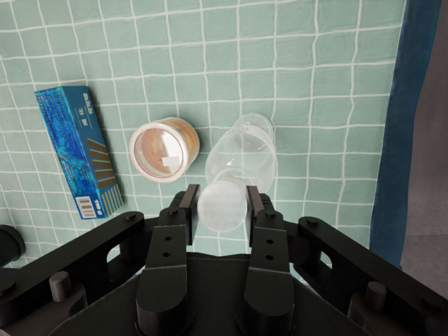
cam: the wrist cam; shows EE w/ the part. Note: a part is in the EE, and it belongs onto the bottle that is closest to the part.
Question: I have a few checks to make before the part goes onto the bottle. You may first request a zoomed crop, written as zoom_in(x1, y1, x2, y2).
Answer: zoom_in(170, 160, 270, 260)
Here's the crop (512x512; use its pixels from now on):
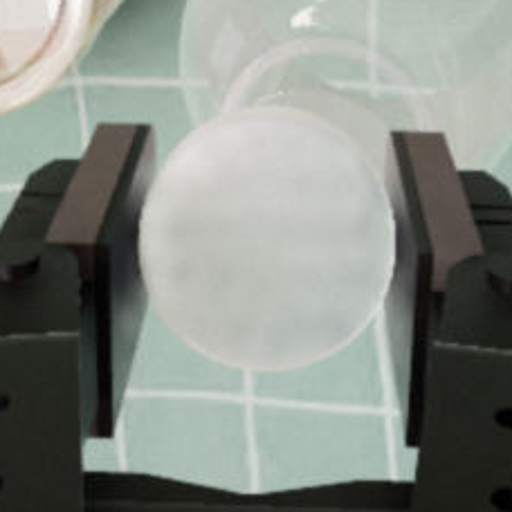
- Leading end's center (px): (267, 225)
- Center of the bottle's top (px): (310, 183)
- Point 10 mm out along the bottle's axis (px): (298, 218)
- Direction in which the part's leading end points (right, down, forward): [0.00, -0.03, 1.00]
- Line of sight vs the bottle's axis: 27 degrees
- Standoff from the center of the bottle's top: 8.0 mm
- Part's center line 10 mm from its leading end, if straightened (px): (252, 264)
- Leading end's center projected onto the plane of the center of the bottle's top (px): (278, 196)
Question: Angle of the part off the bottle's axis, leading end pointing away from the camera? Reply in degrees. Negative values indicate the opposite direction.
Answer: 20
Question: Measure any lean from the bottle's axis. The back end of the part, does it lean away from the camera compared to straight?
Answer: No
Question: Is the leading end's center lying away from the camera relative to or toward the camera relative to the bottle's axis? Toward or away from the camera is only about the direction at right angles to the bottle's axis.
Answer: Away
